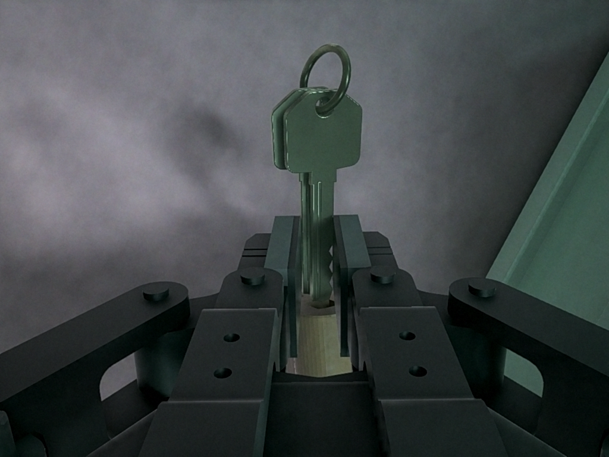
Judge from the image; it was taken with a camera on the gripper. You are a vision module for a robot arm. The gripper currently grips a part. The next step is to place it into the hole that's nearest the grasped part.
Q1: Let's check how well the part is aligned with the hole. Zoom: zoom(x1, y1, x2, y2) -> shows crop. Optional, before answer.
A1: zoom(240, 180, 400, 340)
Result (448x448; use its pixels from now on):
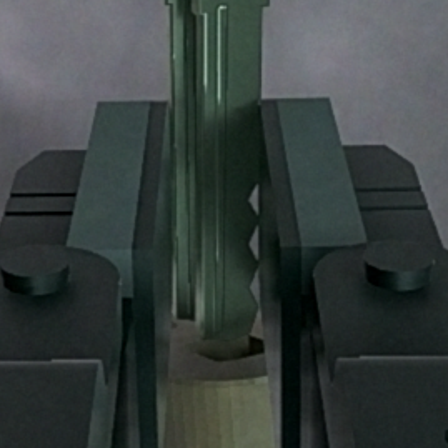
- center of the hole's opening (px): (231, 347)
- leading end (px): (212, 328)
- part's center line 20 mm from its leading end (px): (212, 156)
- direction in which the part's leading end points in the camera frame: [0.01, 0.89, 0.45]
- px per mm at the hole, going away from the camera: 3.3
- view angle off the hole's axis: 70.2°
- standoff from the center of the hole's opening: 2.1 mm
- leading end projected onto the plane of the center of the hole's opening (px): (213, 348)
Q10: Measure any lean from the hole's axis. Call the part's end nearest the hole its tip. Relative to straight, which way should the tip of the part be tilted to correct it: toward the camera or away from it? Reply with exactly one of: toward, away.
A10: toward
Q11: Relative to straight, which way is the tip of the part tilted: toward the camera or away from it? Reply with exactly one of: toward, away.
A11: away
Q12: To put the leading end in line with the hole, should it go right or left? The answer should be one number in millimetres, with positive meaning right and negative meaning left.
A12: 1.8
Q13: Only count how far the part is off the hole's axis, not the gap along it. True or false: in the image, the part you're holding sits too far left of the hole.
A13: True
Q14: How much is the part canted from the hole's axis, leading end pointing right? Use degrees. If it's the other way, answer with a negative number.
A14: -3.7
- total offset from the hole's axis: 1.8 mm
